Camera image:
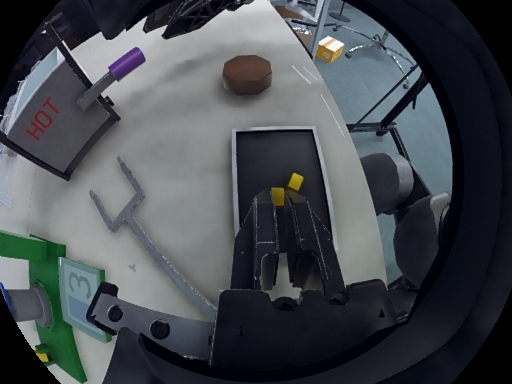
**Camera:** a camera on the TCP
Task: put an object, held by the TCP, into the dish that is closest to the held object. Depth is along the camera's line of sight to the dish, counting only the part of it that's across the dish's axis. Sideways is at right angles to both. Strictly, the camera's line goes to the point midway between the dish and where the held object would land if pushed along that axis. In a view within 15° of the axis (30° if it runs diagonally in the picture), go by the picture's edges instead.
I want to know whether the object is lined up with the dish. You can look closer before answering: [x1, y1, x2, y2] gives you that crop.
[170, 20, 480, 330]
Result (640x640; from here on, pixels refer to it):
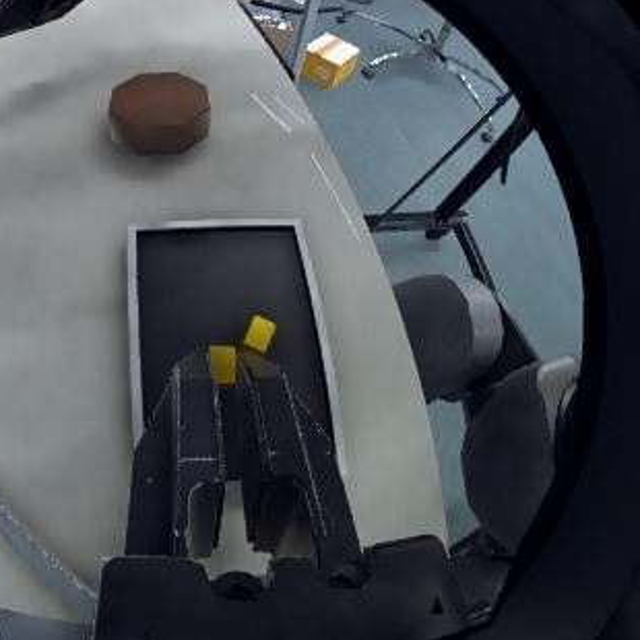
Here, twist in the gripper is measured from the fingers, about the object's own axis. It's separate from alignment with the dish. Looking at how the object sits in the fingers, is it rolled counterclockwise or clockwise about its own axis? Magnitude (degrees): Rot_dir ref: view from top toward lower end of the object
Clockwise, 0.3°
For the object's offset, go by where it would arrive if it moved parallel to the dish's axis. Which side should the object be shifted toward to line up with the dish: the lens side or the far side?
the far side
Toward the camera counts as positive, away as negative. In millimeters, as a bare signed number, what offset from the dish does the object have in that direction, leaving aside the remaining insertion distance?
12
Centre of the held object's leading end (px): [220, 370]
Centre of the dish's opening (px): [232, 339]
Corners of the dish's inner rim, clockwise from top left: [134, 229], [294, 224], [339, 468], [145, 488]
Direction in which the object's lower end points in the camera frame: [0.04, 0.20, 0.98]
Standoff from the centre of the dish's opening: 5 mm
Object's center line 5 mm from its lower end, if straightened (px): [222, 365]
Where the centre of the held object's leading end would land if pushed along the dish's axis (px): [218, 375]
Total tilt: 6.3°
